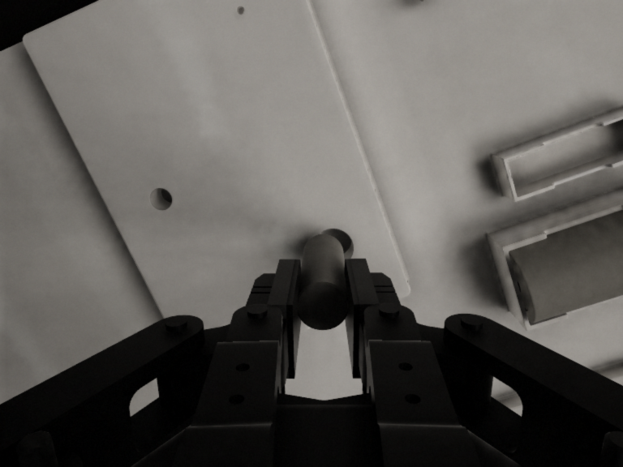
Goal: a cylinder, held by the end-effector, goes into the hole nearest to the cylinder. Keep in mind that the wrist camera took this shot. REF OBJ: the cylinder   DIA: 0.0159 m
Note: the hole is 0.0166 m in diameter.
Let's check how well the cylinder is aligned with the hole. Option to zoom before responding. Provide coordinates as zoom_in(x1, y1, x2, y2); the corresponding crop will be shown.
zoom_in(260, 200, 380, 320)
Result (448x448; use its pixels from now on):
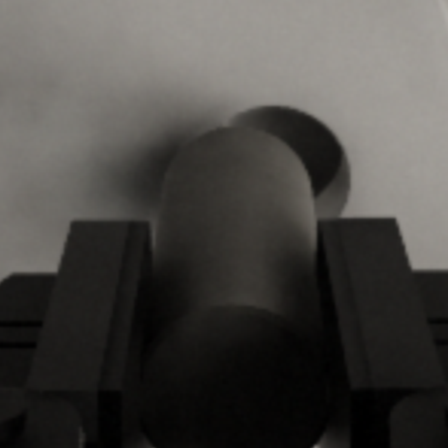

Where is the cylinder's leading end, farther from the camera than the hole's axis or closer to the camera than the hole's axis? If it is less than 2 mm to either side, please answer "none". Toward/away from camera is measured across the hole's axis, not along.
none

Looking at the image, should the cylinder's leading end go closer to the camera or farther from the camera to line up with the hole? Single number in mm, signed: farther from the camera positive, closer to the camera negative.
0.2

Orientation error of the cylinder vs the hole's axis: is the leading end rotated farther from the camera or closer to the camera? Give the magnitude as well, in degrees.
closer, 1°

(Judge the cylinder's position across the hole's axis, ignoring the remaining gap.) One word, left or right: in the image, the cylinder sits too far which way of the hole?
left

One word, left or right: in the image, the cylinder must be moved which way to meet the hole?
right
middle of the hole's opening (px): (272, 180)
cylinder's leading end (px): (236, 196)
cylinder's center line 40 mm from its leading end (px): (234, 351)
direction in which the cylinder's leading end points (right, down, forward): [0.03, -0.29, 0.96]
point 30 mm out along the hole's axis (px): (273, 278)
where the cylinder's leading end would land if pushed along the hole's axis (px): (237, 177)
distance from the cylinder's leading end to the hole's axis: 3.8 mm
